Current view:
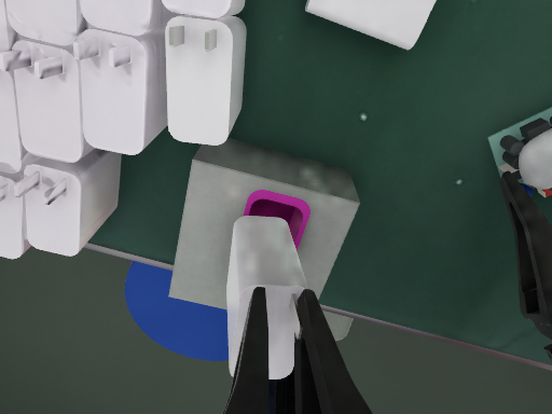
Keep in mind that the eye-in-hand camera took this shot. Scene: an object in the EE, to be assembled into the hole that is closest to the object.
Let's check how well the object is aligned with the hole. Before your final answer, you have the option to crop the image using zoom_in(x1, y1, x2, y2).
zoom_in(100, 120, 360, 380)
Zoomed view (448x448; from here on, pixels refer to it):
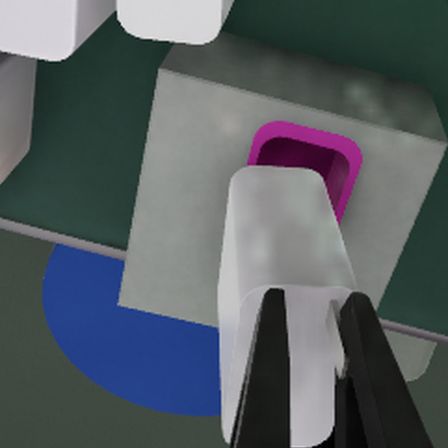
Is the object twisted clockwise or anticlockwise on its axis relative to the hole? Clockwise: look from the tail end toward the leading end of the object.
Anticlockwise
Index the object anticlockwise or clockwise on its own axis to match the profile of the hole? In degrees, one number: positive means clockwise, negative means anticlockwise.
+6
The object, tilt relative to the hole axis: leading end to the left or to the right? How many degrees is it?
Left, 10 degrees
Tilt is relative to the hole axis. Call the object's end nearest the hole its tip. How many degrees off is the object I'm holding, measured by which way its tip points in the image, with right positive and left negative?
-10°
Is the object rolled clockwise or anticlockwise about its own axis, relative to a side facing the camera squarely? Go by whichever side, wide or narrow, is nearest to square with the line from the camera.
Clockwise
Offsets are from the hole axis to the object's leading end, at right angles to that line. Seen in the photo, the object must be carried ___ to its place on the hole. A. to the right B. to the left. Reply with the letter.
A
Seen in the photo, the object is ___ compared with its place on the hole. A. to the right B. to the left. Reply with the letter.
B
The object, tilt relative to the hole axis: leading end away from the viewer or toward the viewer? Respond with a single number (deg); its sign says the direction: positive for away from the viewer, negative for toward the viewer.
+1
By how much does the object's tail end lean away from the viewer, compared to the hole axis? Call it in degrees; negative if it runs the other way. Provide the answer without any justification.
-1
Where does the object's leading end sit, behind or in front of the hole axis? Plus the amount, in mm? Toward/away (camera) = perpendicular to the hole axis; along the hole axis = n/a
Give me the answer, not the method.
Behind, 1.0 mm
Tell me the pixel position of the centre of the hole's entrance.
[288, 213]
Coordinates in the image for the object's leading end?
[269, 240]
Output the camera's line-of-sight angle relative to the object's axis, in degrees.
37 degrees
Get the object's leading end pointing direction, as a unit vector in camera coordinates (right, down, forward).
[-0.14, -0.47, 0.87]
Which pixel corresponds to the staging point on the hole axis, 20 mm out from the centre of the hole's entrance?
[284, 252]
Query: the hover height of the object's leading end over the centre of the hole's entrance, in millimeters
14.1 mm
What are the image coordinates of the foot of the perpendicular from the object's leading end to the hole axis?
[285, 240]
